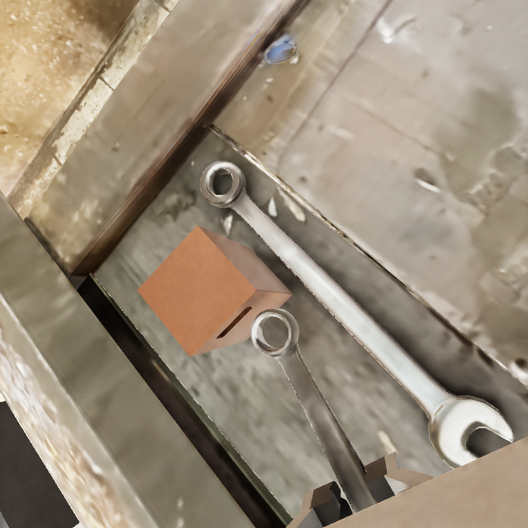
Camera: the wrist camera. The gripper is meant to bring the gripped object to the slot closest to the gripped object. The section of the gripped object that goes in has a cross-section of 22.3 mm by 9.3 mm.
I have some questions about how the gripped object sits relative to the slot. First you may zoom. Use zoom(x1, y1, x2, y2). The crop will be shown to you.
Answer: zoom(170, 210, 460, 500)
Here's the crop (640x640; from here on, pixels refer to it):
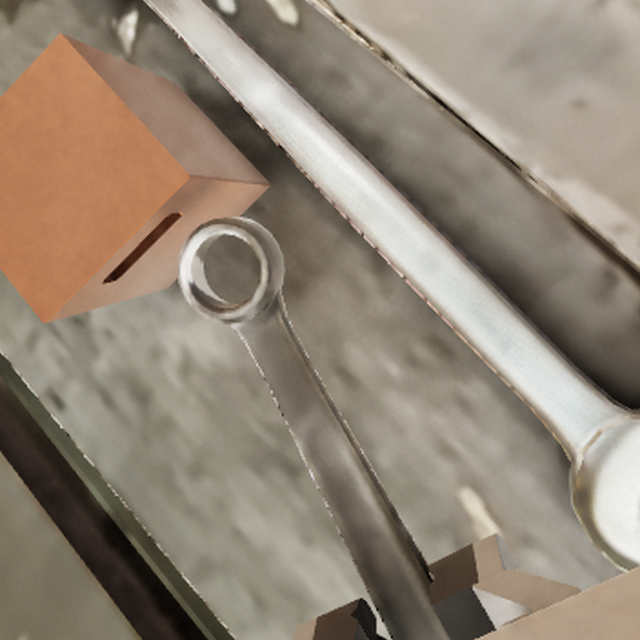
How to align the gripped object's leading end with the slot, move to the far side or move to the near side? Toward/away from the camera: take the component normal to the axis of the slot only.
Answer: Far side
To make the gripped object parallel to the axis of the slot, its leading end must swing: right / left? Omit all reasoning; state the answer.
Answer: Left
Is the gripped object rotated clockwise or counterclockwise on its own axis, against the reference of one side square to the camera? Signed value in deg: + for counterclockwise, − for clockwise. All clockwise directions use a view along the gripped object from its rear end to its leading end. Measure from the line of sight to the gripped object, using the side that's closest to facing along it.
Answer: 20
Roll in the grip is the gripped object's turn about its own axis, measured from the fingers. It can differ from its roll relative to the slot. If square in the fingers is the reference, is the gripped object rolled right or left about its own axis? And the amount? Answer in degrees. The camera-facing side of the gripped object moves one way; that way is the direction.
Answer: 6° left
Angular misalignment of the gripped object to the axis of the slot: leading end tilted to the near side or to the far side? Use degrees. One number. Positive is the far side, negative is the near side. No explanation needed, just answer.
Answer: -2
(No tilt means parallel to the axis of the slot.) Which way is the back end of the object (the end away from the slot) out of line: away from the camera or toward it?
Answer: Away from the camera
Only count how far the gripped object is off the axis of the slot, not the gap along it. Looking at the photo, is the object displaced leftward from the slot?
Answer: No
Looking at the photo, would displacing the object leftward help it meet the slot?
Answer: Yes
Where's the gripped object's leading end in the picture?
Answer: (206, 223)
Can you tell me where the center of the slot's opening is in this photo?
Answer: (142, 247)
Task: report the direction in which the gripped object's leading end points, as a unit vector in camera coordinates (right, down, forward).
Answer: [-0.47, -0.84, 0.26]
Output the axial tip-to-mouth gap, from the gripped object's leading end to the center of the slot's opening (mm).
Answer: 7
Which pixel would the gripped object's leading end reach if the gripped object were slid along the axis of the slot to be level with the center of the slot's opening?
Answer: (184, 199)
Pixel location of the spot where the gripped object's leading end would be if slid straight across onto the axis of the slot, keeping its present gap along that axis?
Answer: (163, 272)
